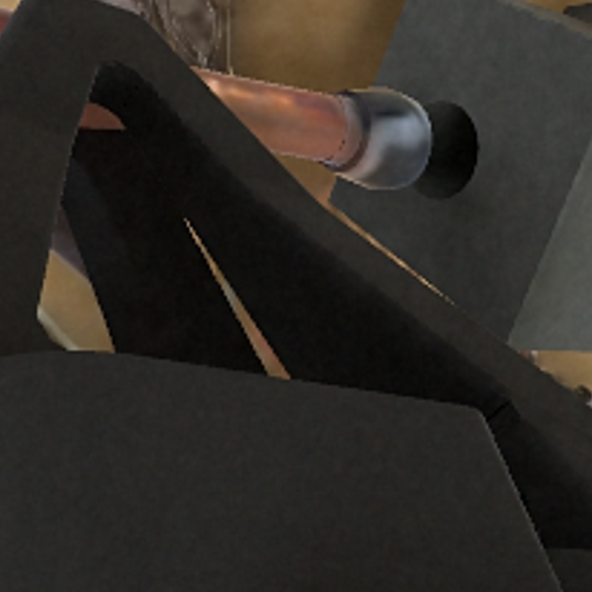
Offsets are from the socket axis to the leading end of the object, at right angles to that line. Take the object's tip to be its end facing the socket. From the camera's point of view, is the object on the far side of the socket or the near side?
The near side
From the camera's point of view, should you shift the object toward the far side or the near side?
The far side
